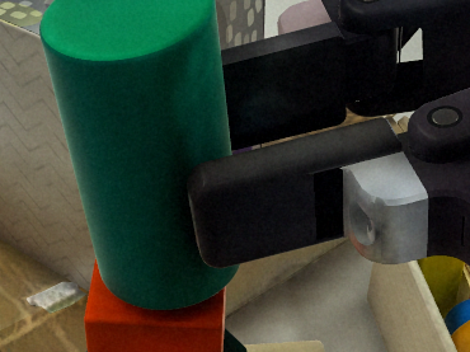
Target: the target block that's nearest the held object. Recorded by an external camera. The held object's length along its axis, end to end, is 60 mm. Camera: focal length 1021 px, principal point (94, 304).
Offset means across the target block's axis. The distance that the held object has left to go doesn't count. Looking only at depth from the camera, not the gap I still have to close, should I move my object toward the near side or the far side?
Toward the near side.
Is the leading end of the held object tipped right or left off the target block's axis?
Right
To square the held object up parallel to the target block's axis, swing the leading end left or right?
Left
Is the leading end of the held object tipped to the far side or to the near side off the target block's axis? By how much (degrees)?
Far side, 1°
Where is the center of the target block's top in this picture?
(158, 271)
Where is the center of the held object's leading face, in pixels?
(170, 259)
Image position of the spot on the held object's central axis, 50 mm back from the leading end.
(132, 59)
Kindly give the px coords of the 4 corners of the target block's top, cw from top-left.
(100, 223), (228, 227), (223, 325), (82, 319)
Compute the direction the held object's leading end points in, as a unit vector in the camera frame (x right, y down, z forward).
[0.19, 0.68, 0.71]
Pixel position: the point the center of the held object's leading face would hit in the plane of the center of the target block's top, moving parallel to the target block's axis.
(170, 269)
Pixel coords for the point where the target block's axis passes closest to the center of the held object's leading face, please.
(158, 262)
